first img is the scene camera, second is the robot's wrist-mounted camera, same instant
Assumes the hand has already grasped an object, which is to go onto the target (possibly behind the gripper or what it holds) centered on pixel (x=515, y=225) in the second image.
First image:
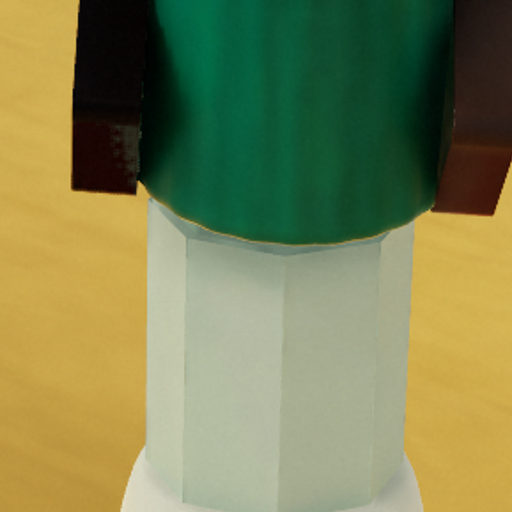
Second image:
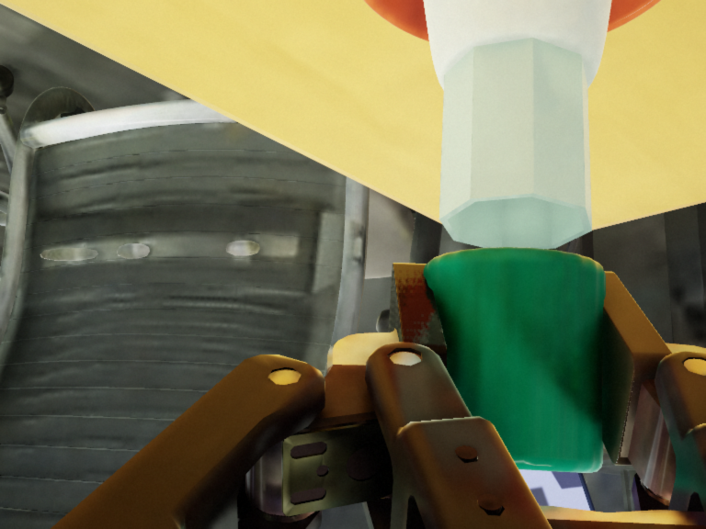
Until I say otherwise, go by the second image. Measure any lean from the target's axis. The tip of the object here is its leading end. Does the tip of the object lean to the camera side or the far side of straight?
It leans to the camera side, by 7°.
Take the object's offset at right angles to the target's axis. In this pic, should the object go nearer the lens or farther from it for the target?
Nearer
